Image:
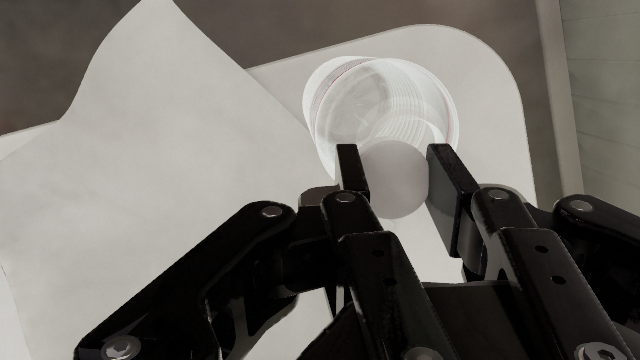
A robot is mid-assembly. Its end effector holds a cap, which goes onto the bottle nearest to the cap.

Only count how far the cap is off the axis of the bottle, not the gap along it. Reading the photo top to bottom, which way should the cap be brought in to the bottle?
Toward the top
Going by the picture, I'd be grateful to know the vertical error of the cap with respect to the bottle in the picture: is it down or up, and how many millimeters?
Down, 7.3 mm
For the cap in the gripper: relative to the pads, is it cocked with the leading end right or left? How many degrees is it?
0 degrees
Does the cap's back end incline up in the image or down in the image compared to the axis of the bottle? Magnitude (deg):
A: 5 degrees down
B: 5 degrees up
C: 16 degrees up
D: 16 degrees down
B
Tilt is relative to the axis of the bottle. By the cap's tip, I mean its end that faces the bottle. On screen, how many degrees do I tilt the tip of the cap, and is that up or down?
5°, up
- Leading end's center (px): (385, 174)
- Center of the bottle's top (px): (405, 146)
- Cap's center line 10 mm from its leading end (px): (390, 179)
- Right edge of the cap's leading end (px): (424, 174)
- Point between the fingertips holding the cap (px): (389, 169)
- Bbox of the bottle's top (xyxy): [368, 108, 442, 182]
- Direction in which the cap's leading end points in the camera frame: [-0.03, -0.17, 0.99]
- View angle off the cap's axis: 13 degrees
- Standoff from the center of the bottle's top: 15.0 mm
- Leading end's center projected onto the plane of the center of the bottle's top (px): (377, 165)
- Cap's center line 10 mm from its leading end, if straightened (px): (392, 182)
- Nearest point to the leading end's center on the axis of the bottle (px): (415, 154)
